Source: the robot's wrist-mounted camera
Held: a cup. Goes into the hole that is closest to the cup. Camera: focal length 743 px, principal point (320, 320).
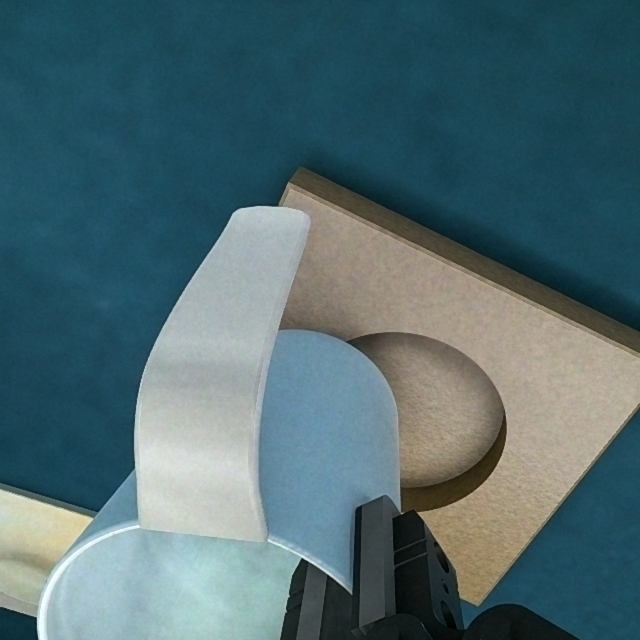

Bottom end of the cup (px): (303, 412)
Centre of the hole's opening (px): (397, 427)
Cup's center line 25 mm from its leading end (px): (288, 455)
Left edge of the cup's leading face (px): (213, 390)
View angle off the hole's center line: 33.8°
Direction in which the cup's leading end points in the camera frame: [0.16, -0.41, 0.90]
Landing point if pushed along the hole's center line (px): (304, 410)

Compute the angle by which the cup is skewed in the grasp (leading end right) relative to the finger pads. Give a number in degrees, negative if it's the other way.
4.7

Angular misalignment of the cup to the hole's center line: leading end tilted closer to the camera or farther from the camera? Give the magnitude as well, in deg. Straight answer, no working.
0.8° farther

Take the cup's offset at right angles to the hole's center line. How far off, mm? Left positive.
31.4 mm

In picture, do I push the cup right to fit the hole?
Yes
